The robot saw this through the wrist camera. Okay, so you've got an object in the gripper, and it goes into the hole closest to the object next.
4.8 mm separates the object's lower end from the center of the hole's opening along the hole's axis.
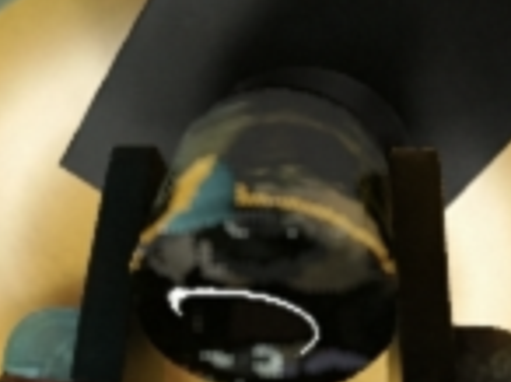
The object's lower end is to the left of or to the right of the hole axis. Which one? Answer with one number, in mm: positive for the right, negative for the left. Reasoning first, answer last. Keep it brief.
Leading end at (281, 177), hole at (305, 163)
Gap along the axis ≈ 4.8 mm
Pushed straight in, it lands at (284, 162)
Its miss has a component of 20.7 px to the left
Scale that way ≈ 5.58 px/mm
Offset = 20.7 / 5.58 = 3.7 mm
=> -3.7
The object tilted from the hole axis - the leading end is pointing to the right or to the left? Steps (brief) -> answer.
Leading end at (281, 177)
30 mm back along its center line: (267, 301)
If it were straight, that would be at (252, 299)
The difference has a component of 15.4 px to the right
At about 7.34 px/mm, that's 15.4 / 7.34 = 2.1 mm
Its rear end leans asin(2.1 / 30) = 4° that way, so its leading end points to the left
=> Left
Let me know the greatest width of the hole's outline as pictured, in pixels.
212 px
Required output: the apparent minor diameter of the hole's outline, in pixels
176 px
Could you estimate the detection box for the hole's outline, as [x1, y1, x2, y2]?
[201, 67, 412, 245]
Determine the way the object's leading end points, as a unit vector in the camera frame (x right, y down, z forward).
[0.05, -0.44, 0.90]
